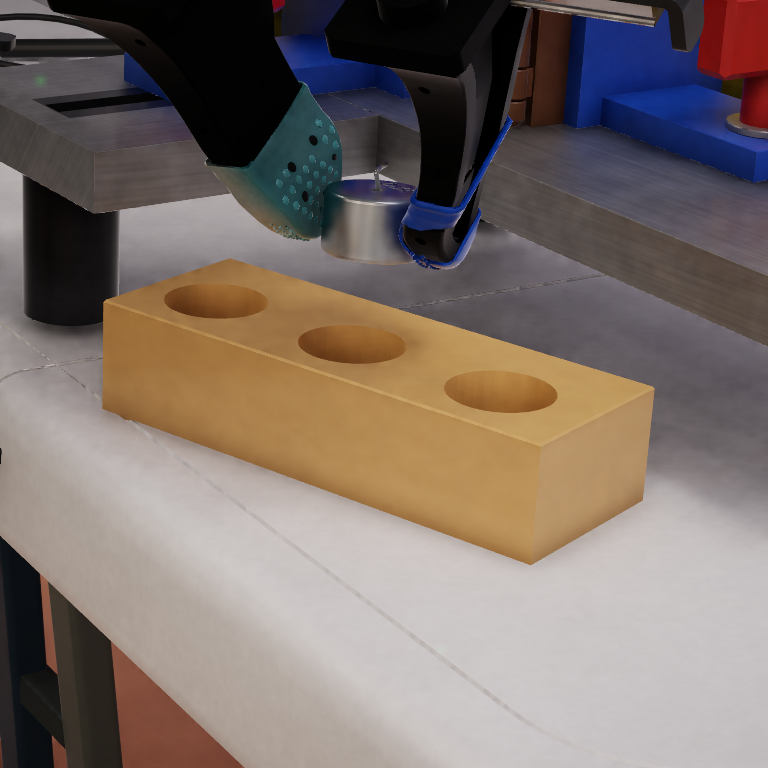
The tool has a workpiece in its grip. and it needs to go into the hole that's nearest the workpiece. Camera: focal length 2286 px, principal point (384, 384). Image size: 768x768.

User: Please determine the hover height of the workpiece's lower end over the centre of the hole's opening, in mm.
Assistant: 22.4 mm
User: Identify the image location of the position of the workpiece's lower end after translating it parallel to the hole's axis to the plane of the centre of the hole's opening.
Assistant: (368, 342)
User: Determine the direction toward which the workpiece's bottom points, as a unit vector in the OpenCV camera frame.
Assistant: [-0.08, 0.96, 0.28]
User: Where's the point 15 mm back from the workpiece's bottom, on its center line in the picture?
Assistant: (378, 189)
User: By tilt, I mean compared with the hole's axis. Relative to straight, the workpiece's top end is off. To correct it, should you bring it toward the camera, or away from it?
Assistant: toward
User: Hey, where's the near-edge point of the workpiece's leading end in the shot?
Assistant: (372, 264)
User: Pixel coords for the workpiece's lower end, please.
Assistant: (373, 252)
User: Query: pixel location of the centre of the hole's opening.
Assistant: (352, 344)
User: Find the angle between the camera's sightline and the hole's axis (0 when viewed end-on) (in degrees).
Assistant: 69.6°
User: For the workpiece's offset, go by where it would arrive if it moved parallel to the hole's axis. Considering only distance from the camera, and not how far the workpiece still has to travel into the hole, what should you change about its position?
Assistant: Move it closer to the camera
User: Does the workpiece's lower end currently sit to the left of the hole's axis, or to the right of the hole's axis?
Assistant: Right
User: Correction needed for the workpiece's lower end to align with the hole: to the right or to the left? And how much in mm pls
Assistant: Left, 3.7 mm
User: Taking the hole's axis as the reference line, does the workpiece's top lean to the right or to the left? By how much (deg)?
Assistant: Right, 1.3°
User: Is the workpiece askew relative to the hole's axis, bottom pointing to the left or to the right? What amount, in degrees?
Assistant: Left, 1.3°
